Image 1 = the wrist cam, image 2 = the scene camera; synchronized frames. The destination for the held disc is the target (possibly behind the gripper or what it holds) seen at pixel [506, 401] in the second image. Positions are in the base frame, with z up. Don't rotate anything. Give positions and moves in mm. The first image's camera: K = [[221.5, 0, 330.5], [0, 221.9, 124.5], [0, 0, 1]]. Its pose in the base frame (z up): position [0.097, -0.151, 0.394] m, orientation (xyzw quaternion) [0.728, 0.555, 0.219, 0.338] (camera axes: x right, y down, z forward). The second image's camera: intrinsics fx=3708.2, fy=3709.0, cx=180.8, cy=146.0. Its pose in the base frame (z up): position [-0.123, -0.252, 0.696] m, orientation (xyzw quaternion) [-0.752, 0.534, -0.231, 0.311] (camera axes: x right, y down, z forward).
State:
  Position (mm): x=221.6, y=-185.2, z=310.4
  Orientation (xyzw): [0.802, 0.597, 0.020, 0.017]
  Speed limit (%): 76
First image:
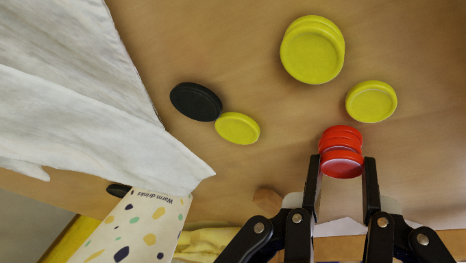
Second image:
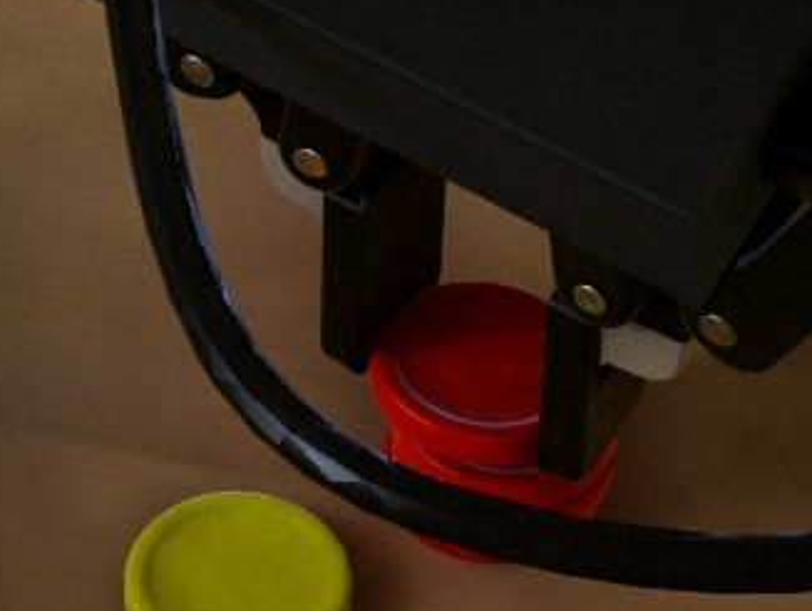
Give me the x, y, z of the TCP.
x=221.6, y=-185.2, z=310.4
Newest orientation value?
[0.802, 0.597, 0.020, 0.017]
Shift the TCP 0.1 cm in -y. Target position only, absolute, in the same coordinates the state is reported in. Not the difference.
x=221.6, y=-186.2, z=310.4
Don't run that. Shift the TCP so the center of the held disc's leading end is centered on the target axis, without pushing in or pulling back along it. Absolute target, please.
x=226.0, y=-188.2, z=310.4
